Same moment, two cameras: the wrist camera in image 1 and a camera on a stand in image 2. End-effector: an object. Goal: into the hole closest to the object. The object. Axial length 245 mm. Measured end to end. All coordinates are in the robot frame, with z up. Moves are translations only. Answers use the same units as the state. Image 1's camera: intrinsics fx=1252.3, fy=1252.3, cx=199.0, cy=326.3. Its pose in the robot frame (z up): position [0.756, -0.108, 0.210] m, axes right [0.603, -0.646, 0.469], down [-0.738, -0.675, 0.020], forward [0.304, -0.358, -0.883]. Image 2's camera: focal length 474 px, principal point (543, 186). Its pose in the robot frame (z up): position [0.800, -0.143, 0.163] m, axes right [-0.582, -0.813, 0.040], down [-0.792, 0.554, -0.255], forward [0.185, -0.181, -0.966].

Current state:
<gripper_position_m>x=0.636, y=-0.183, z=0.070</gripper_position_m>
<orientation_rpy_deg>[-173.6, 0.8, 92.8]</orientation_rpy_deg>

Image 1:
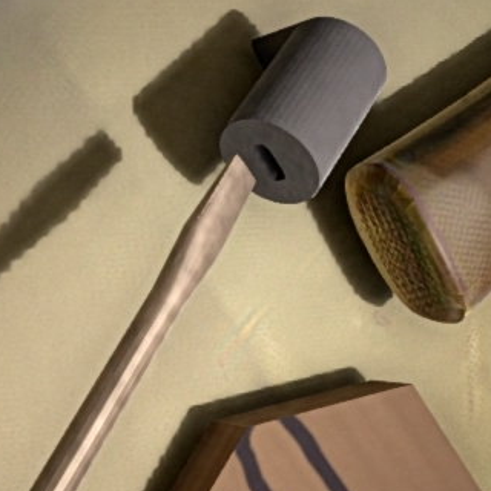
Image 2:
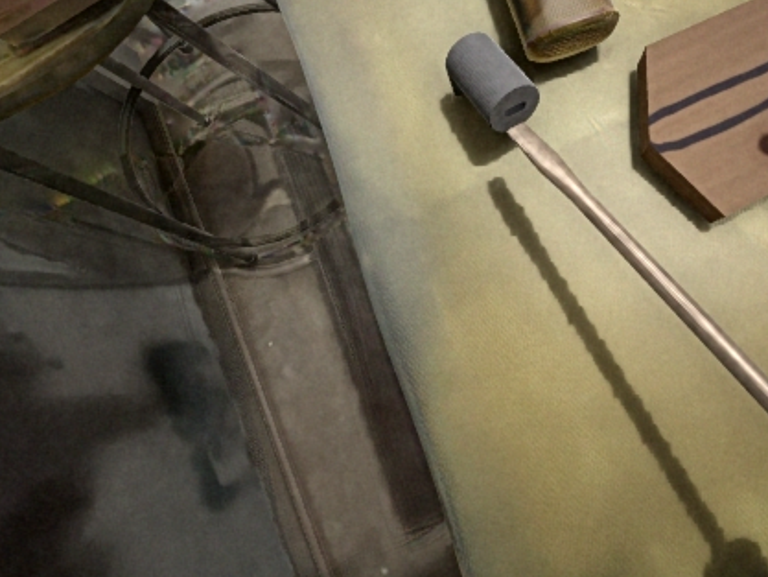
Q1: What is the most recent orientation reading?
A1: [-173.6, 0.8, 92.8]

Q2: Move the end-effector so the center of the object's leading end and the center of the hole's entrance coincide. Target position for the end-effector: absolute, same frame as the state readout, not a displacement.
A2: x=0.644, y=-0.188, z=0.063
